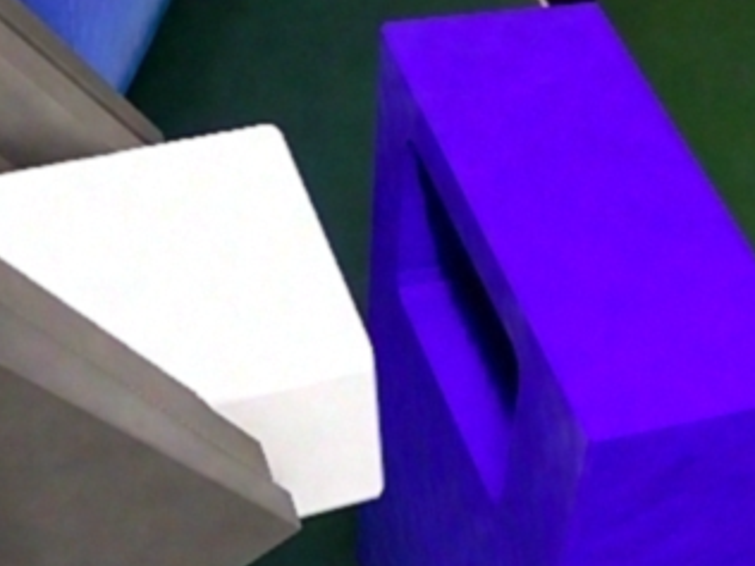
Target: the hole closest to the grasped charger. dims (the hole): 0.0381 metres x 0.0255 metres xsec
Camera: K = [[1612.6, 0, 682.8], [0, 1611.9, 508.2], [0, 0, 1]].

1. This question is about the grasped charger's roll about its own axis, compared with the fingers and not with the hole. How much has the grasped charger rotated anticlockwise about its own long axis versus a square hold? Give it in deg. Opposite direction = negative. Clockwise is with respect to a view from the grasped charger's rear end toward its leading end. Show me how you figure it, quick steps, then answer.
Across its leading end, its midline runs from [285, 197] to [382, 432]
Square in the fingers, that would run from [285, 196] to [382, 433]
So it's rolled about 0°
Final answer: 0

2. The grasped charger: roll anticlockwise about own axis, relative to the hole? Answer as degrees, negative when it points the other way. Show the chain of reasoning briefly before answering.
Across its leading end, its midline runs from [285, 197] to [382, 432]
Matched to the hole, that would run from [285, 196] to [382, 433]
So it's rolled about 1° anticlockwise
Final answer: 1

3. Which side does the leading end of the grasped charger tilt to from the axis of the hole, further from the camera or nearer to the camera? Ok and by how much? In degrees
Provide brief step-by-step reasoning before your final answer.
Leading end at [331, 308]
10 mm back along its center line: [240, 329]
If it were straight, that would be at [239, 323]
The difference has a component of 1.0 px further from the camera
At about 1.49 px/mm, that's 1.0 / 1.49 = 0.7 mm
Its rear end leans asin(0.7 / 10) = 4° that way, so its leading end points nearer to the camera
Final answer: 4° nearer

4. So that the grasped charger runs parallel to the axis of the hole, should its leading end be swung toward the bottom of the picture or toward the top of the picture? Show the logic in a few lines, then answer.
Leading end at [331, 308]
10 mm back along its center line: [240, 329]
If it were straight, that would be at [239, 323]
The difference has a component of 5.4 px toward the bottom of the picture
At about 9.41 px/mm, that's 5.4 / 9.41 = 0.6 mm
Its rear end leans asin(0.6 / 10) = 3° that way, so its leading end points toward the top of the picture
Final answer: Down
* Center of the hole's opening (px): [452, 322]
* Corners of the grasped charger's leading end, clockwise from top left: [274, 112], [376, 351], [387, 505], [295, 275]
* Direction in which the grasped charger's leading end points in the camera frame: [0.91, -0.26, 0.31]
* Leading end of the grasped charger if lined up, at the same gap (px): [333, 342]
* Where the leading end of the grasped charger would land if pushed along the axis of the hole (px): [452, 288]
